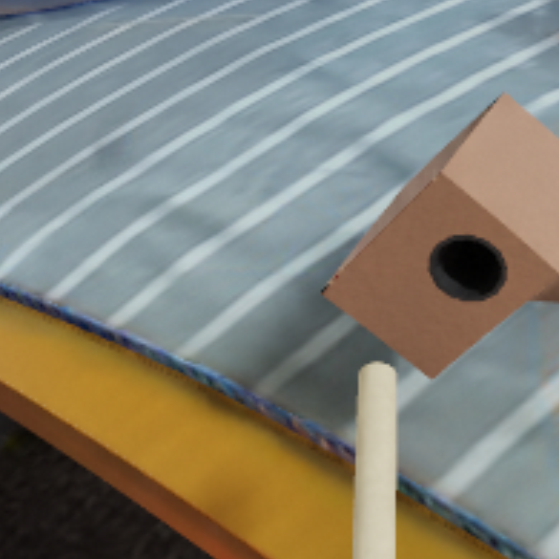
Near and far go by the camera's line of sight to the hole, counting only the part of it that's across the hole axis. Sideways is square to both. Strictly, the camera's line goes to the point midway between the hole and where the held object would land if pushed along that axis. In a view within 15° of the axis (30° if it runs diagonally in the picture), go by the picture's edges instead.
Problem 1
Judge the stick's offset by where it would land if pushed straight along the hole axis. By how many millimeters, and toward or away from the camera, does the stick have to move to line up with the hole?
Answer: 9.2 mm toward the camera.

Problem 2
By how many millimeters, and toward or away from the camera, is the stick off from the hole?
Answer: 9.2 mm away from the camera.

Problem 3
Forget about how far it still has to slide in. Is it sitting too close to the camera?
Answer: No

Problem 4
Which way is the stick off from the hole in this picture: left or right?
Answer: left

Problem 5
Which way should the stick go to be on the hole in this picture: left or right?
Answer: right

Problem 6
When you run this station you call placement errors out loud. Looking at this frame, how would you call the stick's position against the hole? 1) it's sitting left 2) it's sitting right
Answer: 1

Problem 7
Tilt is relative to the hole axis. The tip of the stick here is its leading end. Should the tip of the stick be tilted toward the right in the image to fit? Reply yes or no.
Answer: yes

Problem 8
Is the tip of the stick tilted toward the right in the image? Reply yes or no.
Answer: no

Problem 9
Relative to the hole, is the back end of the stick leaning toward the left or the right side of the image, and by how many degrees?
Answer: Toward the right side, 17 degrees

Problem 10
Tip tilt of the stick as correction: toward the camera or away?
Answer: As correction, the tip should be tilted 5° away from the camera.
